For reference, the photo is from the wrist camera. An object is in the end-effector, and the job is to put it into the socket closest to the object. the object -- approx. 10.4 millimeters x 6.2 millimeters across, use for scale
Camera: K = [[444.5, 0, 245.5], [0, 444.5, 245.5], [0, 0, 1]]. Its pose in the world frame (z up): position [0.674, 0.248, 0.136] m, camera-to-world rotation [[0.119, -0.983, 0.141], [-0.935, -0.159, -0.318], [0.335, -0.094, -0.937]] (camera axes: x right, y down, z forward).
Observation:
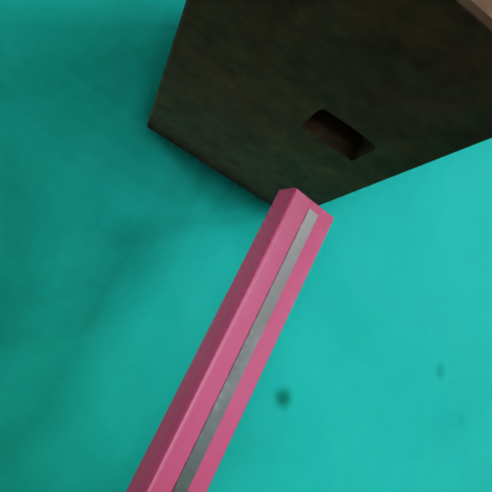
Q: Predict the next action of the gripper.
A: Roll the object 12.2 degrees anticlockwise, as seen from its tail end. Shift the object 0.005 m away from the viewer. Then slide it straight in.

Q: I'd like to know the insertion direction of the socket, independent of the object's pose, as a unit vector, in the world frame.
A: [0.93, -0.36, 0.00]

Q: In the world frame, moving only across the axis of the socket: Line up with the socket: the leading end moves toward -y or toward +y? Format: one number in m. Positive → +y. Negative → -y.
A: -0.001

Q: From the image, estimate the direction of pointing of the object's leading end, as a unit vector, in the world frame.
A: [0.94, -0.35, 0.01]

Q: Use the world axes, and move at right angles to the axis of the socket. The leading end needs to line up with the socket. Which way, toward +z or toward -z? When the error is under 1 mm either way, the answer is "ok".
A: -z

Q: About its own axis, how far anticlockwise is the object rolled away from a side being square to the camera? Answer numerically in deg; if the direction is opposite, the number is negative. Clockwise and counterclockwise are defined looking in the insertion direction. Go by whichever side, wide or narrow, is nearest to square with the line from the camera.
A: -31.1

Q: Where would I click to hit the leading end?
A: (307, 203)

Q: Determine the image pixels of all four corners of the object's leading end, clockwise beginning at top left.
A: (279, 190), (297, 186), (336, 217), (316, 219)

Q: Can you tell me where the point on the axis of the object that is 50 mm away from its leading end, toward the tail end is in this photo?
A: (181, 463)

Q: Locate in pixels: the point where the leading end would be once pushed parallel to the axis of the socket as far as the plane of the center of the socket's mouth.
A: (347, 123)

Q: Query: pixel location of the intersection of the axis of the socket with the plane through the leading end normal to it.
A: (300, 211)

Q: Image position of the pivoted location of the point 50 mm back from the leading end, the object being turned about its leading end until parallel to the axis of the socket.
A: (180, 463)
